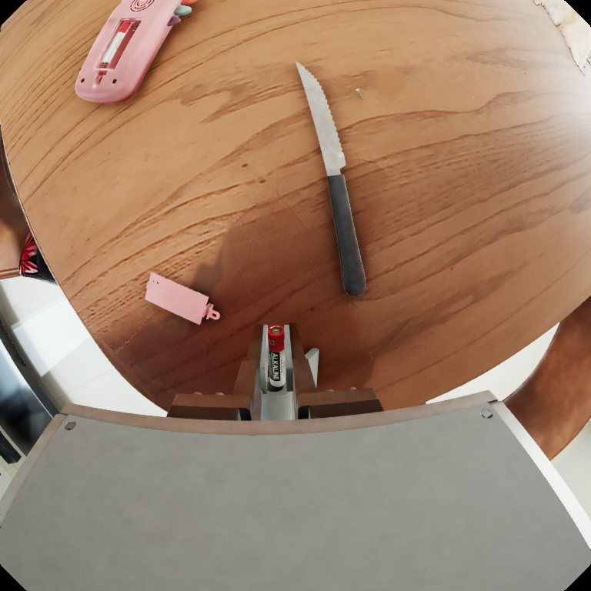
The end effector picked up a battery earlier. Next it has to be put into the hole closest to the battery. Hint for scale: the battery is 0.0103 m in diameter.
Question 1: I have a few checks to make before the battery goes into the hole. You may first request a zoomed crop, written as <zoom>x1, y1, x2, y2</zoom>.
<zoom>230, 330, 330, 430</zoom>
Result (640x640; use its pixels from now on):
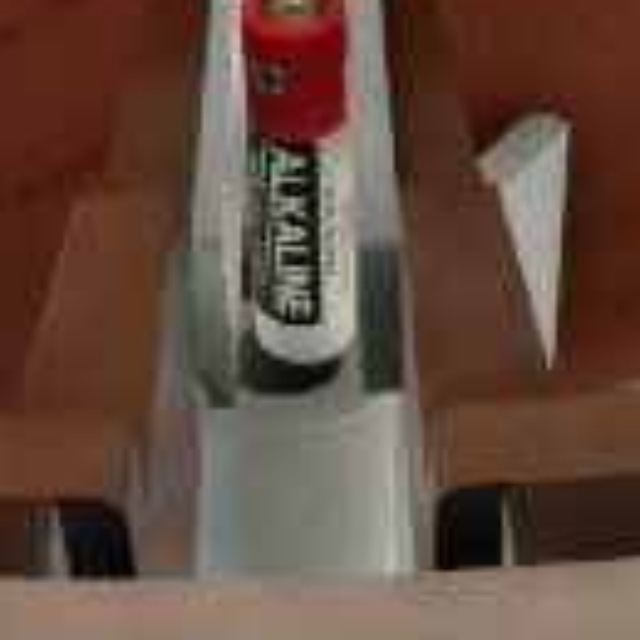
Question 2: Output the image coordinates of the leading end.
[305, 328]
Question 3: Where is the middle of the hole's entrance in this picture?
[281, 358]
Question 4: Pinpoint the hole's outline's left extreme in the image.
[219, 359]
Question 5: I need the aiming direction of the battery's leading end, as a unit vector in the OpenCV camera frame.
[-0.02, 0.87, 0.50]
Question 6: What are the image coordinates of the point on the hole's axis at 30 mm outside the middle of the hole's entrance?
[276, 110]
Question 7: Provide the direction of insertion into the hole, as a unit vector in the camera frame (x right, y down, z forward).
[-0.02, 0.95, 0.30]
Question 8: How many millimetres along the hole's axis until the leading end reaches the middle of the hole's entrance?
4.0 mm
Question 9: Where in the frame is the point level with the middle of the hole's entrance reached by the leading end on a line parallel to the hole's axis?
[305, 359]
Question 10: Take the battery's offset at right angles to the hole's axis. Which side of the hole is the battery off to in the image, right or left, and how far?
Right, 2.6 mm
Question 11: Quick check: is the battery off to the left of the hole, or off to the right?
It's off to the right.
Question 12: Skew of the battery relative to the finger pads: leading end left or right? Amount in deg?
Left, 1.0 degrees
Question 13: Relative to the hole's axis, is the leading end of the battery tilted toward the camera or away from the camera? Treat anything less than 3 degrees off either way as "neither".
Away
